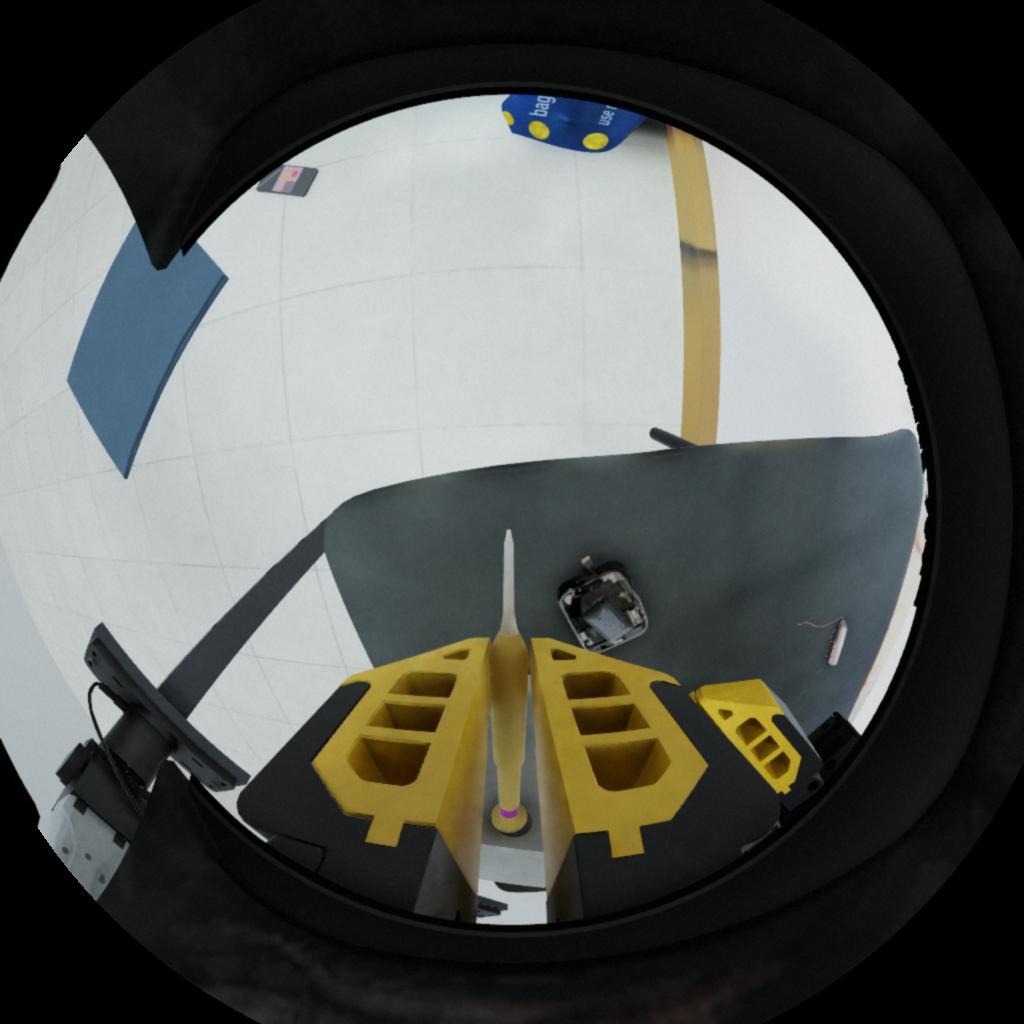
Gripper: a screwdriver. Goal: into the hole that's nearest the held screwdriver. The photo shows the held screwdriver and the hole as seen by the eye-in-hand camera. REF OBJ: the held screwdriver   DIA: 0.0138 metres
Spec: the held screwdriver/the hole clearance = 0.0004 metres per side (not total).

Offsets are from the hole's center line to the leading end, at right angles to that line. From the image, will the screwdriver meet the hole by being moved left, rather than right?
No
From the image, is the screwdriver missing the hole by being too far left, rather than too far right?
Yes
